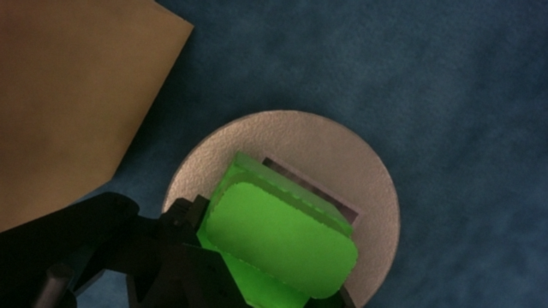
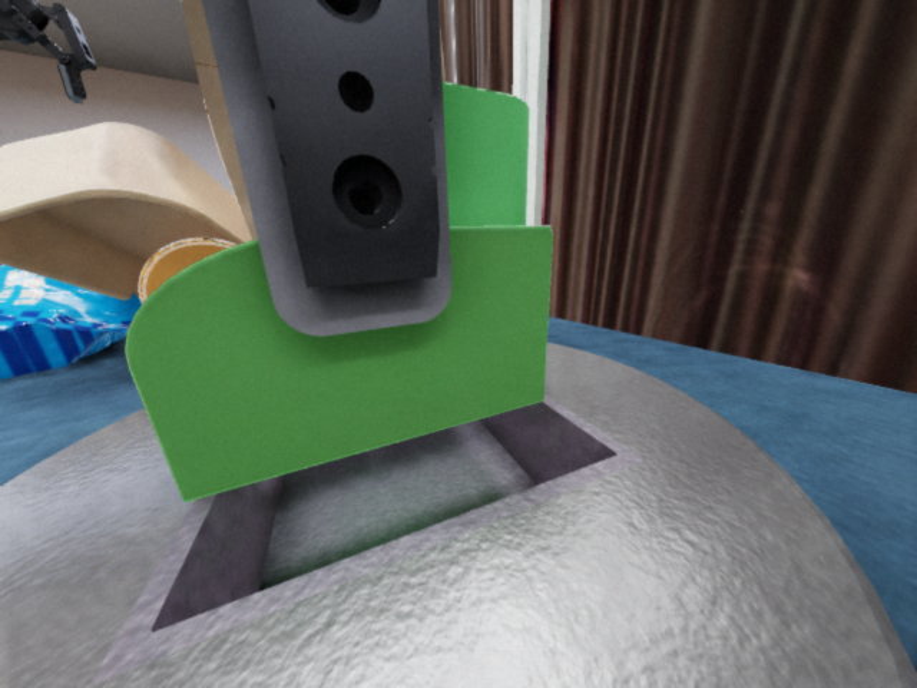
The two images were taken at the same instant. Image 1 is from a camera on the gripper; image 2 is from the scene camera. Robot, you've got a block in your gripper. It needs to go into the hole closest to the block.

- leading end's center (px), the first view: (258, 225)
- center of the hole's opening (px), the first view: (283, 231)
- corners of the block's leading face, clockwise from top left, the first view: (237, 149), (334, 205), (277, 295), (180, 246)
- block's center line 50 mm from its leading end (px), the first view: (262, 270)
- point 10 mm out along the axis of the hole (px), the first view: (285, 238)
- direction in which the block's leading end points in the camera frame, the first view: [-0.08, -0.15, 0.99]
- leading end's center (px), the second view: (375, 377)
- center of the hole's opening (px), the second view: (400, 411)
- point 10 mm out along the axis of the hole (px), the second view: (395, 372)
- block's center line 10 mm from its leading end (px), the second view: (371, 342)
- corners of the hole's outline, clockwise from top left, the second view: (269, 386), (469, 351), (618, 454), (148, 633)
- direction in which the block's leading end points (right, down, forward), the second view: [0.04, 0.95, 0.31]
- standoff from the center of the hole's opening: 3.4 mm
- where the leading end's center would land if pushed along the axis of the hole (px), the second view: (377, 389)
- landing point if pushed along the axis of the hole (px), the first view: (258, 223)
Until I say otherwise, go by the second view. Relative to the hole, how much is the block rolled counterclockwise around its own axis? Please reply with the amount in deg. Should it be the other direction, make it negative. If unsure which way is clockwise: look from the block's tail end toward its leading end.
2
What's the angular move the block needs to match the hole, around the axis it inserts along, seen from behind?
2 degrees clockwise
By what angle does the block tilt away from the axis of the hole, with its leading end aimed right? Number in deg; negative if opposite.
0
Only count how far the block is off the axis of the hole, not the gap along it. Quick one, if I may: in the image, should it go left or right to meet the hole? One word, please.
right
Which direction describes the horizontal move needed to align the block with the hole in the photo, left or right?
Right
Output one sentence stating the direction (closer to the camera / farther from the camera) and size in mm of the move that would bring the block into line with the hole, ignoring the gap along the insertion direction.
Move it 14.6 mm closer to the camera.
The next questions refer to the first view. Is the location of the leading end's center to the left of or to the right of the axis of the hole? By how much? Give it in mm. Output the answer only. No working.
left, 13.4 mm
